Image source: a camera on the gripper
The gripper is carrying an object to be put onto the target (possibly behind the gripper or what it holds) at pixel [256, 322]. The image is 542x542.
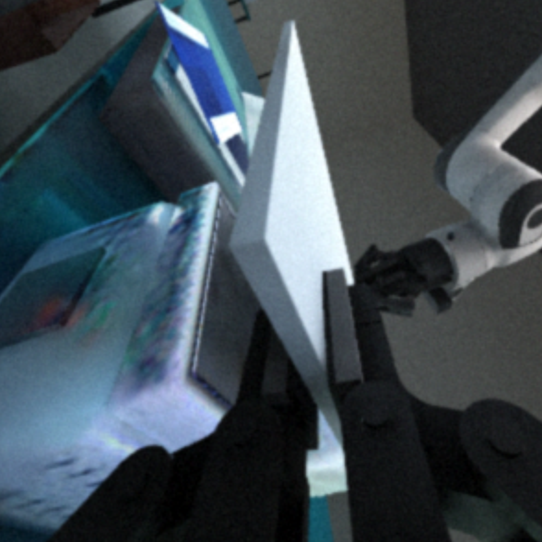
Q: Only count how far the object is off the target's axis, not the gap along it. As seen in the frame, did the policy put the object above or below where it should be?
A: Above
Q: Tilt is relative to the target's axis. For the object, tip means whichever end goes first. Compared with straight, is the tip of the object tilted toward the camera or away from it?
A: The tip is tilted 2° away from the camera.
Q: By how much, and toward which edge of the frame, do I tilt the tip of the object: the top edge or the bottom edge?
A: 8° toward the bottom edge
